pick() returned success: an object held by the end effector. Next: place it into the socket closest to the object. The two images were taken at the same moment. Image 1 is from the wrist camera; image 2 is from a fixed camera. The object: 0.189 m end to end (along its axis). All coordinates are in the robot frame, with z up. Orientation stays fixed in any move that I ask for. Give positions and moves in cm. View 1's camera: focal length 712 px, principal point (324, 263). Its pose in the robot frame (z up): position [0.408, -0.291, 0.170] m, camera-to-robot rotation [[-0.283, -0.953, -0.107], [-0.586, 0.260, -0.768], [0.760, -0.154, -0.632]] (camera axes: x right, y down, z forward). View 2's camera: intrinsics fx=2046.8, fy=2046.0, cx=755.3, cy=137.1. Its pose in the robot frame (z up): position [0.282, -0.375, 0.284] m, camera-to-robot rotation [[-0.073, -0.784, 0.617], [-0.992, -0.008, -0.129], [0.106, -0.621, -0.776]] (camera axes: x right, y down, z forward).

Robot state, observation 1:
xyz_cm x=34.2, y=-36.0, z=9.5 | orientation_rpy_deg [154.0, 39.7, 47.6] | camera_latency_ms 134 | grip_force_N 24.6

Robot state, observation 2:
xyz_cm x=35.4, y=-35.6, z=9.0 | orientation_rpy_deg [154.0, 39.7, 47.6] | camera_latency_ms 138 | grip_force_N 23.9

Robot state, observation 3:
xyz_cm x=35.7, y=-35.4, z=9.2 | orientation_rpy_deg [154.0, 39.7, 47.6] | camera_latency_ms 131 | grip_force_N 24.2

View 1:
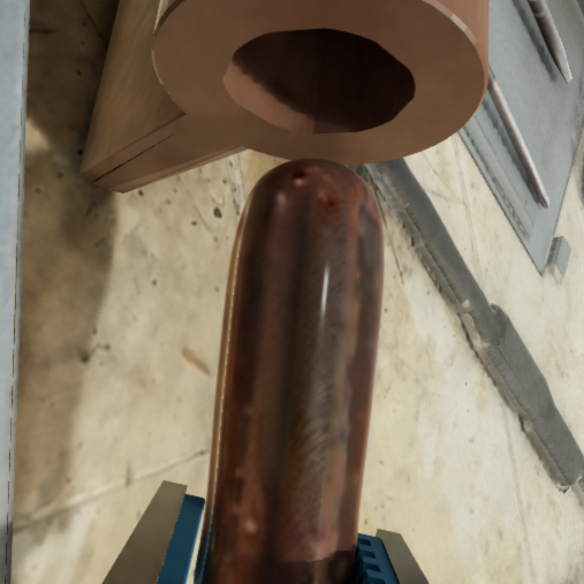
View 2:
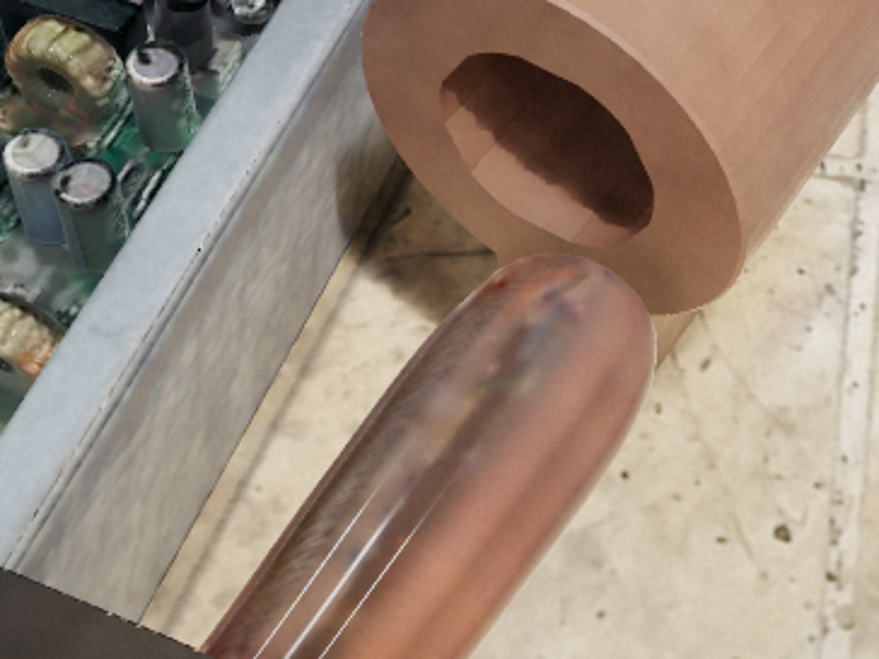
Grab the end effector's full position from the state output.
x=35.7, y=-35.4, z=9.2
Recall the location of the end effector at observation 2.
x=35.4, y=-35.6, z=9.0
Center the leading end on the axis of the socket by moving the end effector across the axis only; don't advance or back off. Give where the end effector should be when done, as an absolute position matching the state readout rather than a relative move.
x=36.4, y=-34.4, z=10.2
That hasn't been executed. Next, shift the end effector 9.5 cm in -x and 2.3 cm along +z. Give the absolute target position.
x=26.2, y=-35.4, z=11.5
